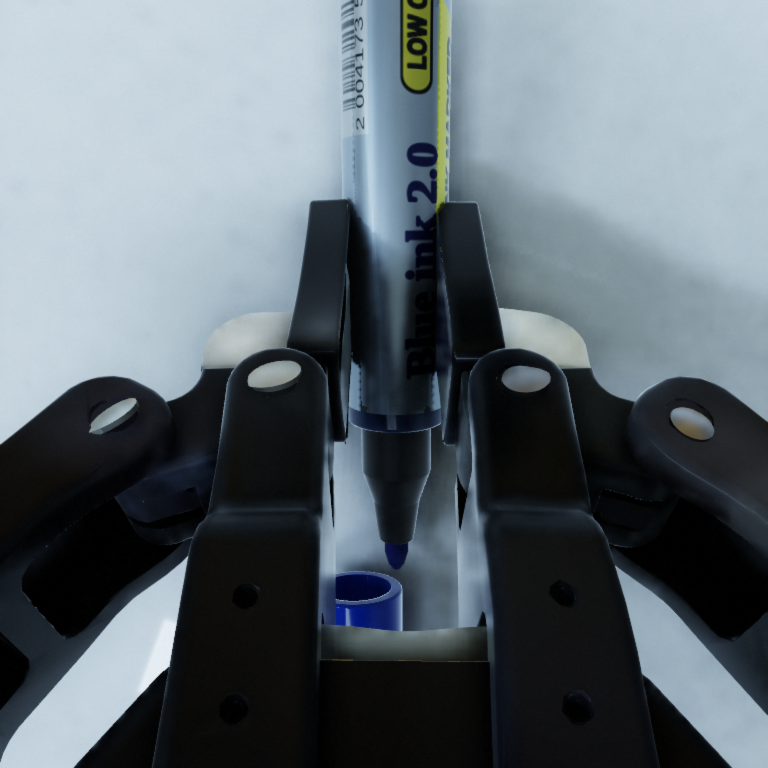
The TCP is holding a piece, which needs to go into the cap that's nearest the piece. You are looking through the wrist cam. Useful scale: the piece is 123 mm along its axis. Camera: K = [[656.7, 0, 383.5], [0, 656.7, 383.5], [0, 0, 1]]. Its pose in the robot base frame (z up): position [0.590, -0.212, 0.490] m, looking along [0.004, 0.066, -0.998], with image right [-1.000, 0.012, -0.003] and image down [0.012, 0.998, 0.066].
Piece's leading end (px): (396, 569)
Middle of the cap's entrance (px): (356, 587)
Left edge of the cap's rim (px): (320, 587)
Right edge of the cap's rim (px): (391, 586)
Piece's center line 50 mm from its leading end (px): (395, 316)
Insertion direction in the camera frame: [0.01, 1.00, 0.07]
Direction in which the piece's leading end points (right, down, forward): [0.01, 0.97, 0.23]
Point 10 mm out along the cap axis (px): (355, 536)
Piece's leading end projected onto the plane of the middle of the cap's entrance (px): (396, 580)
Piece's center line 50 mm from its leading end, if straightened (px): (393, 314)
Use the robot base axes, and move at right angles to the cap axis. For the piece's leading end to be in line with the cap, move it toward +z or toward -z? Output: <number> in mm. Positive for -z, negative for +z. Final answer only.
-3
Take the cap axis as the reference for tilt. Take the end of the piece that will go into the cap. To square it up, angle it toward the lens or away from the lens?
Toward the lens
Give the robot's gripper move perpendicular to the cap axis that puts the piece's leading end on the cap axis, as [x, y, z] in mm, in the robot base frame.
[7.9, 0.0, 3.2]
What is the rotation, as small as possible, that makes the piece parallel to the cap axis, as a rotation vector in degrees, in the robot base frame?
[10, 0, 0]
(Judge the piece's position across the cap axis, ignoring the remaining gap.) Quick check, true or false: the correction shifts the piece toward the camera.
True
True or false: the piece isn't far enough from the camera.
False
